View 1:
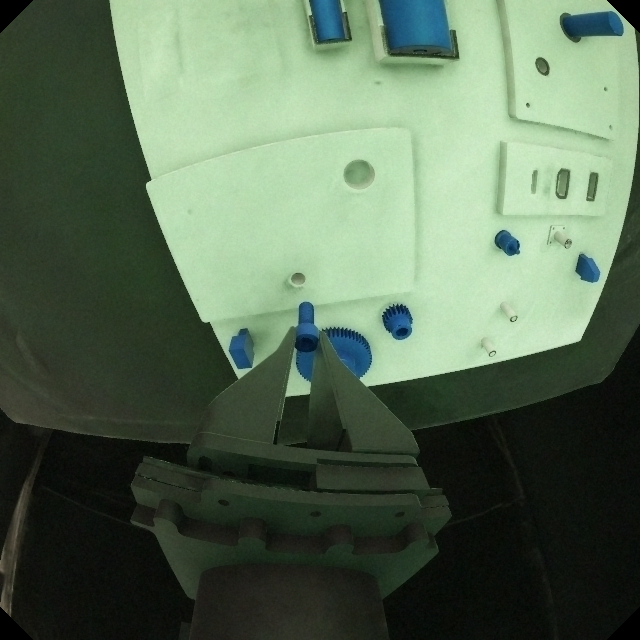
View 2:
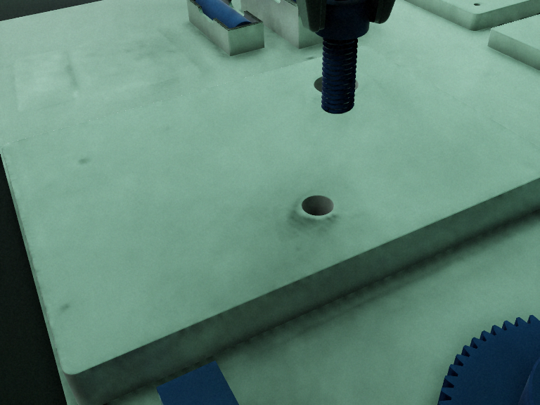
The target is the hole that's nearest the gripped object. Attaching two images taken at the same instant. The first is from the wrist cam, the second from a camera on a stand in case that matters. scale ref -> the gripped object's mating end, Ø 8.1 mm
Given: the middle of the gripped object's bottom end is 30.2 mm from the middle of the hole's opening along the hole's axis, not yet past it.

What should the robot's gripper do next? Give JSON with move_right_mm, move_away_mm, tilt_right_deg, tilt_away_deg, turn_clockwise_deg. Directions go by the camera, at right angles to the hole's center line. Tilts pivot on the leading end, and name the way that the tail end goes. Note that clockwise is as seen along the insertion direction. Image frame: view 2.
{"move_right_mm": -4.7, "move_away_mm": -2.1, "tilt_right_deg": 0, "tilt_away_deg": 1, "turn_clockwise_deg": 0}
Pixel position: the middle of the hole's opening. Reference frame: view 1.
(298, 279)
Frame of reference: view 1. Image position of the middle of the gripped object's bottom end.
(306, 307)
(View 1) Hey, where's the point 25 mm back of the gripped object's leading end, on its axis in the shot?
(306, 339)
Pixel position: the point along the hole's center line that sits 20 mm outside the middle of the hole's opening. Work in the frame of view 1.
(297, 297)
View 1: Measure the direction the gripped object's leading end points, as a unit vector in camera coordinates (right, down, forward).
[-0.04, -0.63, 0.77]
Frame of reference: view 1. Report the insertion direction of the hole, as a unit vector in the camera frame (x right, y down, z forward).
[-0.03, -0.63, 0.78]
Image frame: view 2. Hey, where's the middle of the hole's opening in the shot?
(317, 205)
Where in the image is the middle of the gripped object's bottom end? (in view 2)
(337, 106)
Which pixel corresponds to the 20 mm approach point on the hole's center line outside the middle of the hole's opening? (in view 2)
(318, 145)
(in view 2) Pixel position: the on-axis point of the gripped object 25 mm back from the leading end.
(341, 7)
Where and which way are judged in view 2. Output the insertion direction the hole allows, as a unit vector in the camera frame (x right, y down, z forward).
[0.05, 0.78, 0.63]
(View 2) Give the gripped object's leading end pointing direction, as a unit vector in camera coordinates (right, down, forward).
[0.04, 0.77, 0.63]
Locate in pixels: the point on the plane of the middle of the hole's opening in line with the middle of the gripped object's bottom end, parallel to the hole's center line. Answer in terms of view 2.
(334, 200)
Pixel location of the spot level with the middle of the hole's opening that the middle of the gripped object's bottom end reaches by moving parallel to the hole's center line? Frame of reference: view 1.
(306, 278)
